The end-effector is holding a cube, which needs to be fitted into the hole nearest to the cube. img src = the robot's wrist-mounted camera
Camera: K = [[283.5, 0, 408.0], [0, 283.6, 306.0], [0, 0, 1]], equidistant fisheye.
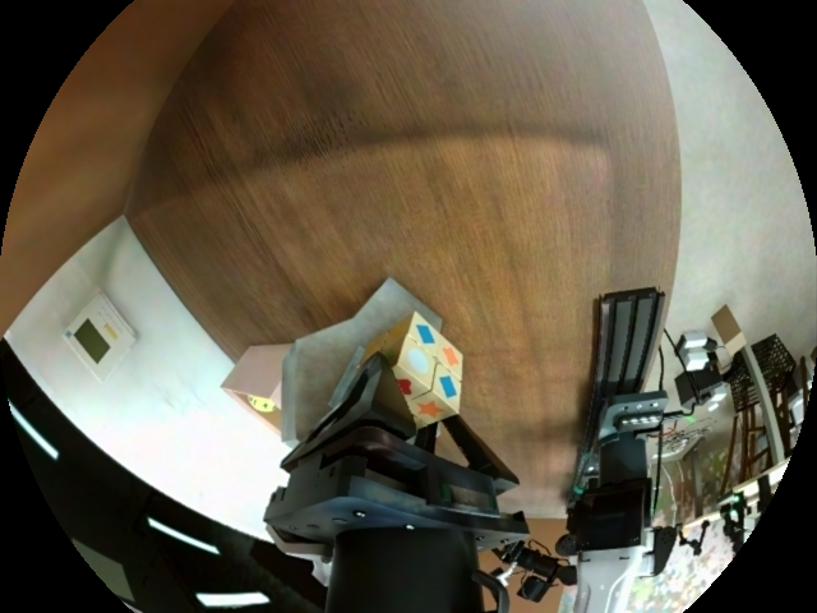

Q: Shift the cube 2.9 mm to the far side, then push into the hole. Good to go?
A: Not yet. That move goes the wrong way. Tilt the cube's back end 2° toward the bottom of the picture and 12° to the near side, pivoting on its leading end. Shift the cube 2.9 mm to the near side. Then slide it straight in.
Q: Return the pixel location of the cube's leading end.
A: (383, 388)
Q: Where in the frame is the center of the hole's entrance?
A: (374, 393)
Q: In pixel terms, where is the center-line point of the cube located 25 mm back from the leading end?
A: (407, 375)
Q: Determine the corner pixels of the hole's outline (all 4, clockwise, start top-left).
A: (359, 345), (412, 382), (390, 441), (327, 404)
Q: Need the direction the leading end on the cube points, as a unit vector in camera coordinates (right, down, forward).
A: [-0.69, 0.52, 0.51]
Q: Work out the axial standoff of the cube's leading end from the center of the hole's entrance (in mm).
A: 8.4
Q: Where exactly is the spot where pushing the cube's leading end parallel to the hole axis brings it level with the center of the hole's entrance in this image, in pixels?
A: (377, 391)
